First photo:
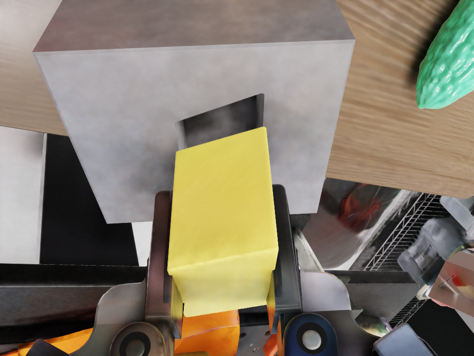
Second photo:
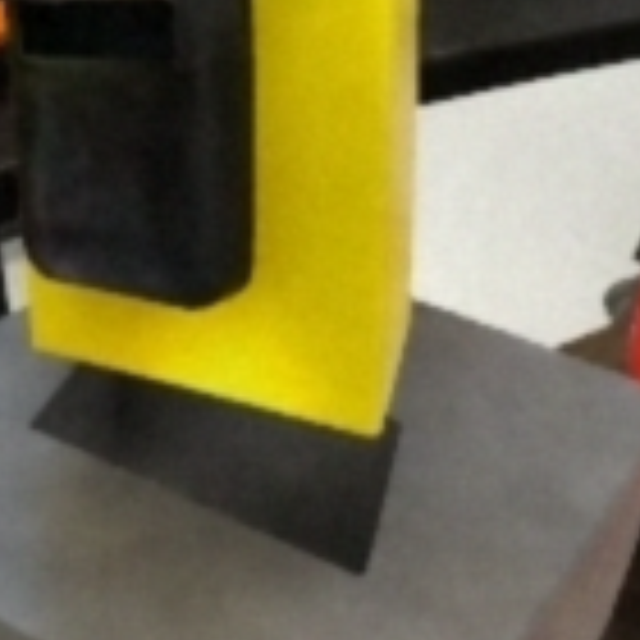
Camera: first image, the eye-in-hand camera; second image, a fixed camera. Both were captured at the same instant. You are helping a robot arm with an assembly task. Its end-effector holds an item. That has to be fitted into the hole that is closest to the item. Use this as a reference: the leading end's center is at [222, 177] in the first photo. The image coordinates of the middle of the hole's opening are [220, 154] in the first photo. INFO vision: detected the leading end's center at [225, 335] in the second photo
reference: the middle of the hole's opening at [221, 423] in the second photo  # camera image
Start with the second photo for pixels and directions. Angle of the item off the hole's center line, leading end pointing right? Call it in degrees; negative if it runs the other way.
5.6
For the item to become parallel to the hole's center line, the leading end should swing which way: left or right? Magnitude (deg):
5.6 degrees left
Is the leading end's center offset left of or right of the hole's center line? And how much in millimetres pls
0 mm
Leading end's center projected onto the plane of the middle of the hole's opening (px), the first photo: [221, 155]
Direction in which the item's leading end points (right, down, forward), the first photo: [-0.05, -0.81, 0.58]
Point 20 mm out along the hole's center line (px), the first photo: [222, 199]
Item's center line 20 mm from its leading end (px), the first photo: [223, 231]
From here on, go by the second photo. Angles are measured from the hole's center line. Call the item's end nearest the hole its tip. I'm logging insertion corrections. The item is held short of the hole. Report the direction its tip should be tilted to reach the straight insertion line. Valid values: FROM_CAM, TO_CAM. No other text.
FROM_CAM
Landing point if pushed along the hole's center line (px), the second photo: [217, 422]
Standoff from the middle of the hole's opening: 10 mm
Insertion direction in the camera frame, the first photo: [-0.05, -0.73, 0.68]
